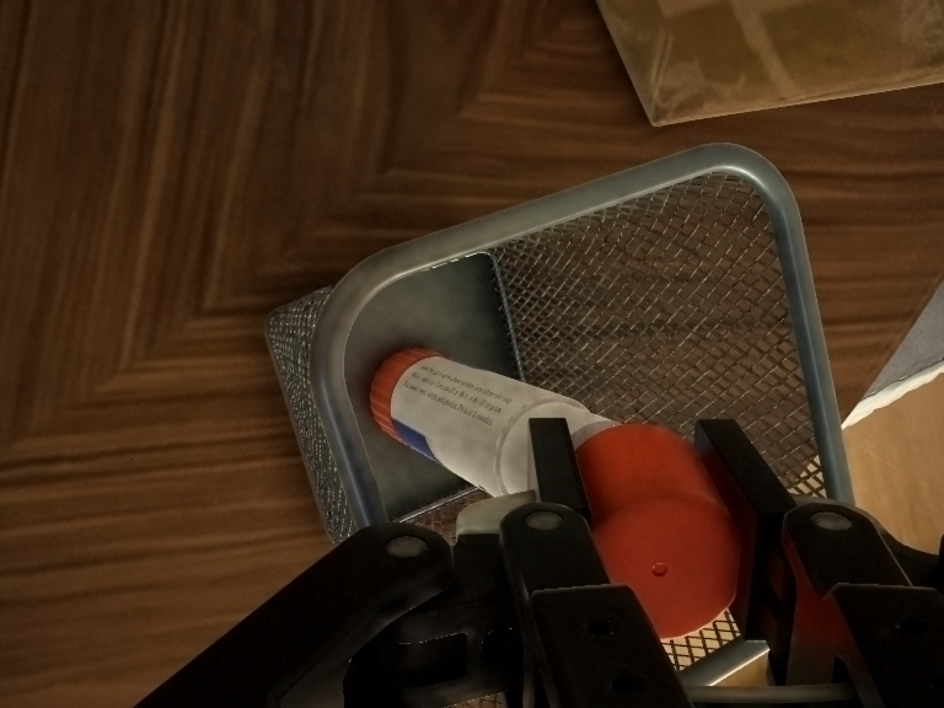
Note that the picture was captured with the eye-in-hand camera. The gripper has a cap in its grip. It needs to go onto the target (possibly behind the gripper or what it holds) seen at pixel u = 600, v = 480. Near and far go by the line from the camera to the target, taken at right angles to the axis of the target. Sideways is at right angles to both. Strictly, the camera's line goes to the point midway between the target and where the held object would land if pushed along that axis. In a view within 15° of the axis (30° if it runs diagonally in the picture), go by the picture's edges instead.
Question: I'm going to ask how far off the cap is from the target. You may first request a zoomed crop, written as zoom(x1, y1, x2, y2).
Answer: zoom(460, 340, 780, 660)
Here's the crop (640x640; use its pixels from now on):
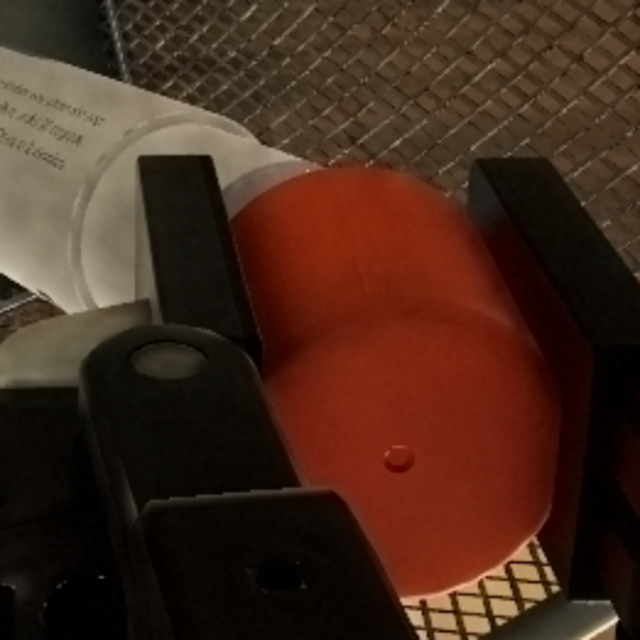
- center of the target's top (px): (280, 280)
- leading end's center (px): (344, 303)
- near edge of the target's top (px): (186, 237)
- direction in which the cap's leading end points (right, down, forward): [0.00, -0.32, 0.95]
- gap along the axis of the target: 11 mm
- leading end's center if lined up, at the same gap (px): (345, 310)
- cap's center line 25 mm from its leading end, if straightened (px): (531, 388)
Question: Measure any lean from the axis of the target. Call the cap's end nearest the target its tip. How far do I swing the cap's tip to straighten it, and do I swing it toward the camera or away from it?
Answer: 18°, toward the camera
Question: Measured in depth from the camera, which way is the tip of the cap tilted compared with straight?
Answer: Away from the camera
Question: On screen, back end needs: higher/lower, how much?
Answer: Higher, 21°
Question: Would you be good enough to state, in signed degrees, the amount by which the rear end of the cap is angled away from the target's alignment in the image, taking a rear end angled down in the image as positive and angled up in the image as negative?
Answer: +21°
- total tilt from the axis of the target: 27 degrees
